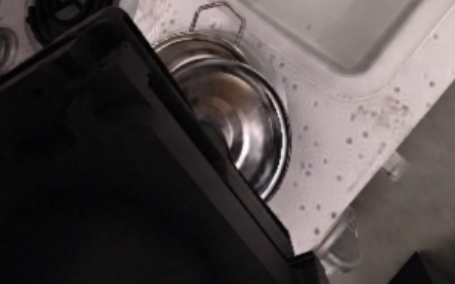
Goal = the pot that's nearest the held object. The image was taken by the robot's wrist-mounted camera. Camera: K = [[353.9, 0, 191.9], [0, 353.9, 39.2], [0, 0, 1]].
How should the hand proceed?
Shift the held object 14.9 mm up in the image and 21.2 mm away from the camera. Then slide it straight in.
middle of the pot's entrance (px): [184, 107]
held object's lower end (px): [209, 135]
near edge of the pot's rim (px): [260, 113]
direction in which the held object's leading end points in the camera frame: [0.39, 0.25, 0.88]
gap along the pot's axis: 8.4 mm
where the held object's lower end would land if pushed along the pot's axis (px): [214, 135]
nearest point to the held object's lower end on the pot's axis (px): [178, 106]
